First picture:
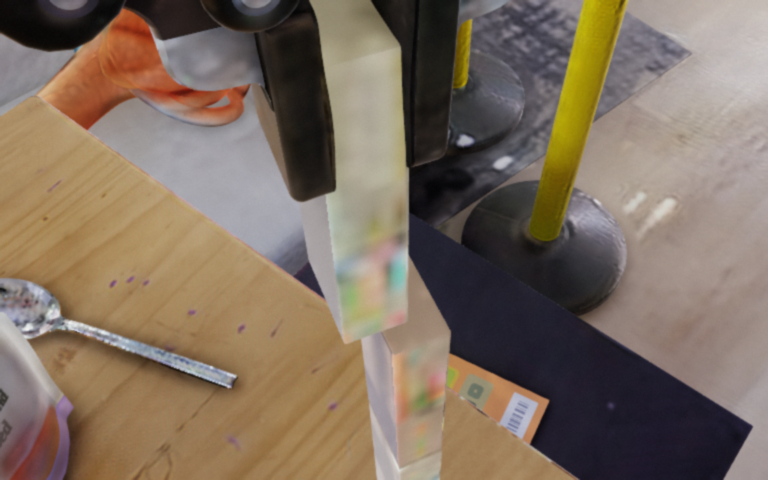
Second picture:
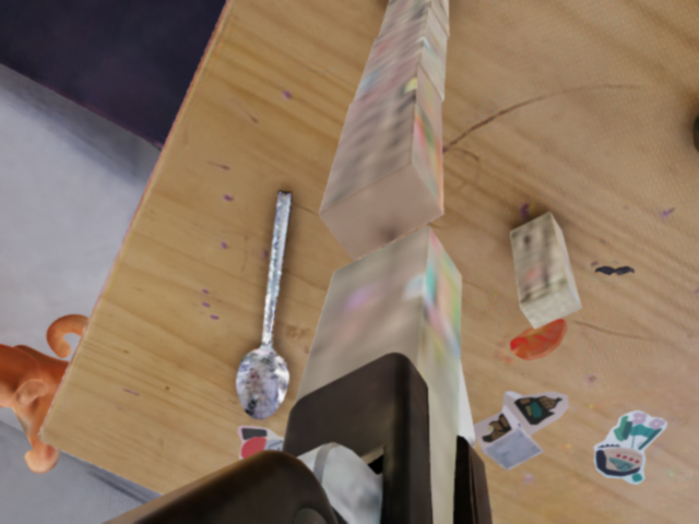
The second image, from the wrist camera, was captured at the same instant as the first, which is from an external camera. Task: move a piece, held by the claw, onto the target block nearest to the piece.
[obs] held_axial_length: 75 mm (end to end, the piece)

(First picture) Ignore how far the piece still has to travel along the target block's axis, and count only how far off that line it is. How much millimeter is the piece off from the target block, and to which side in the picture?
10.0 mm to the left
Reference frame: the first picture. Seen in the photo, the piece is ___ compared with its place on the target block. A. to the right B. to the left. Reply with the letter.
B
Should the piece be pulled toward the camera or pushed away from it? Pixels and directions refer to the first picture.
pushed
